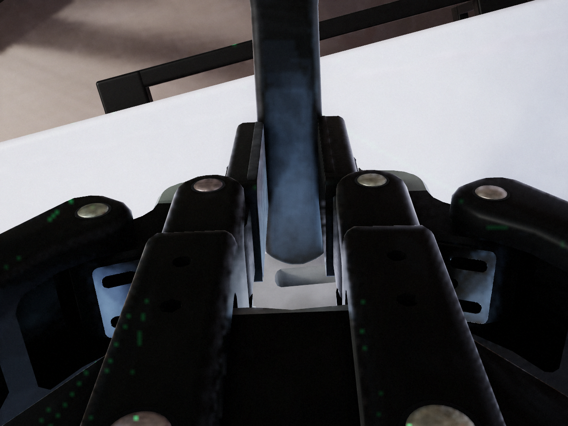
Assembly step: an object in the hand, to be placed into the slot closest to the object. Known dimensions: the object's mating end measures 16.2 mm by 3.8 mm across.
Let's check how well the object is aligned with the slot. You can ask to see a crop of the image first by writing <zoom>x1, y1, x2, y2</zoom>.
<zoom>190, 90, 520, 420</zoom>
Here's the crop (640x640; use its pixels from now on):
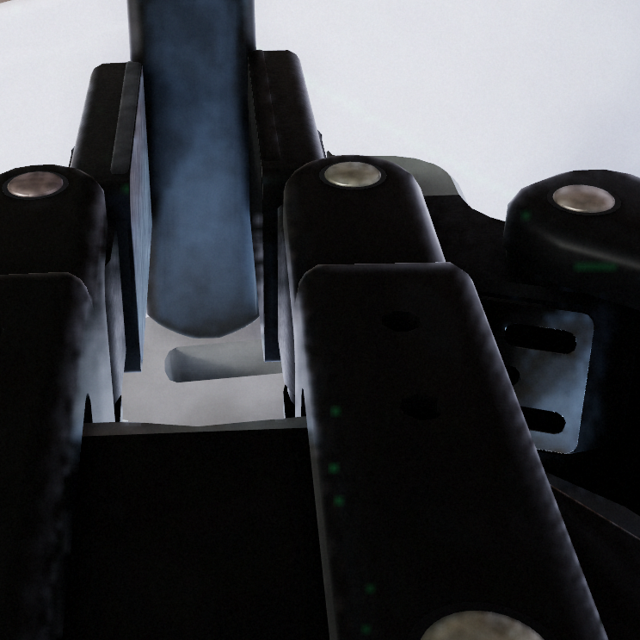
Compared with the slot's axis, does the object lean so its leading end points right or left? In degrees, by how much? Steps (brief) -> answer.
Leading end at [206, 335]
30 mm back along its center line: [197, 134]
If it were straight, that would be at [184, 133]
The difference has a component of 12.8 px right
At about 8.01 px/mm, that's 12.8 / 8.01 = 1.6 mm
Its rear end leans asin(1.6 / 30) = 3° that way, so its leading end points left
Answer: 3° left
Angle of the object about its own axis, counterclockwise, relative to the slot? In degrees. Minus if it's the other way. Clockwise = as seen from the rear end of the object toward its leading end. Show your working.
Across its leading end, its midline runs from [169, 335] to [242, 334]
Matched to the slot, that would run from [169, 337] to [242, 333]
So it's rolled about 3° clockwise
Answer: -3
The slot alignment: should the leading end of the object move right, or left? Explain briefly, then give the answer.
Leading end at [206, 335], slot at [241, 358]
Gap along the axis ≈ 4.0 mm
Pushed straight in, it lands at [208, 359]
Its miss has a component of 32.3 px left
Scale that way ≈ 7.24 px/mm
Offset = 32.3 / 7.24 = 4.5 mm
Answer: right
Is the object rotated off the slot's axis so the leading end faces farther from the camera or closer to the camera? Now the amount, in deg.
1° farther
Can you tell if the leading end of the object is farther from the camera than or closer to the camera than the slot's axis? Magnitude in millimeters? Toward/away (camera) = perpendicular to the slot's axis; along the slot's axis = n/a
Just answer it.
0.5 mm farther
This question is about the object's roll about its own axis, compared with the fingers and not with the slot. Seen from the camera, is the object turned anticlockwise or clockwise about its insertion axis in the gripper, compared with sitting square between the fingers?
Clockwise
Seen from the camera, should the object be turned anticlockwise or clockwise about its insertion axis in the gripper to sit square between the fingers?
Anticlockwise
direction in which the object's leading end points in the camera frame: [0.05, 0.87, 0.48]
